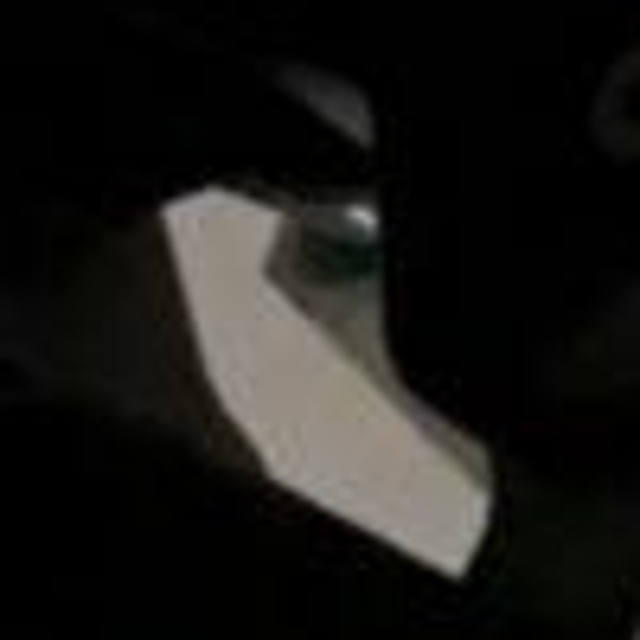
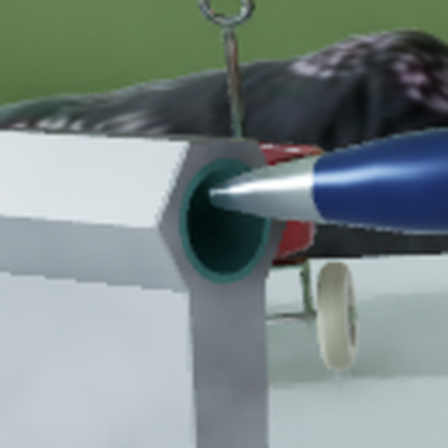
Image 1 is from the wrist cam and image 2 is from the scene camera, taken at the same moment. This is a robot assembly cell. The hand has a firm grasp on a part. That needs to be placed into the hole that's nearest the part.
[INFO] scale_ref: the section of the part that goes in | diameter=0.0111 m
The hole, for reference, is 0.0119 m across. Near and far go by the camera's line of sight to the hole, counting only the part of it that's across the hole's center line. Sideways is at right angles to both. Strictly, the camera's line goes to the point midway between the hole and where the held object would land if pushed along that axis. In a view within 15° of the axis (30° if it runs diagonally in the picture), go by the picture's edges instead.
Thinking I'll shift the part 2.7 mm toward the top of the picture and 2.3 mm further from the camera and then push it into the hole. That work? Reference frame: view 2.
Not yet. That move goes the wrong way. Swing the part's tail end 7° toward the bottom of the picture and 7° nearer to the camera, pivoting on its leading end. Move the part 2.7 mm toward the bottom of the picture and 2.3 mm further from the camera. Then slide it straight in.
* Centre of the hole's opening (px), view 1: [358, 220]
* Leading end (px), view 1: [380, 232]
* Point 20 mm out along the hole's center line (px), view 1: [239, 92]
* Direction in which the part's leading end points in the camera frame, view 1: [0.64, 0.52, 0.57]
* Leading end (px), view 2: [215, 195]
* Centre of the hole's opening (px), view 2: [226, 221]
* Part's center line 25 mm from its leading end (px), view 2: [412, 183]
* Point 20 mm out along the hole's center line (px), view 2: [365, 232]
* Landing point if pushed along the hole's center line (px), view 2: [212, 195]
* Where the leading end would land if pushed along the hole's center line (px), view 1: [383, 236]
